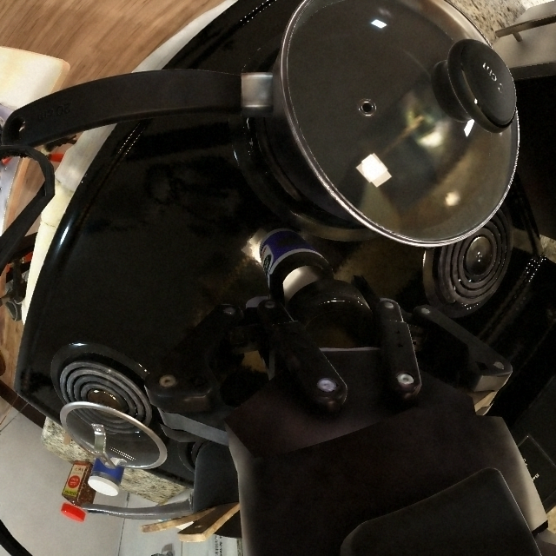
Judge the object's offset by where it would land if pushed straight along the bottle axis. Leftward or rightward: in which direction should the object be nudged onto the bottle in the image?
Leftward
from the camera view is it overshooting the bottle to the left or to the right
to the right
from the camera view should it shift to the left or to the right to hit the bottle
to the left
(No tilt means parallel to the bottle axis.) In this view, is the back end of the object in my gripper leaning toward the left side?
Yes
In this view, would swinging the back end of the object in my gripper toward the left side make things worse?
Yes
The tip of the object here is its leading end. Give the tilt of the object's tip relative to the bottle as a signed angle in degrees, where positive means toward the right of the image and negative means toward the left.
+6°
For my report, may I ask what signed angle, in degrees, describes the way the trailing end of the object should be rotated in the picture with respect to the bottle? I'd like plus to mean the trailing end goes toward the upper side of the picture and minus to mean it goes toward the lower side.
+6°
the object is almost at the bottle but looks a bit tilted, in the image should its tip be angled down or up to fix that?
its tip should be angled down.
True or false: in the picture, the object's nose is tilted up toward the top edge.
True
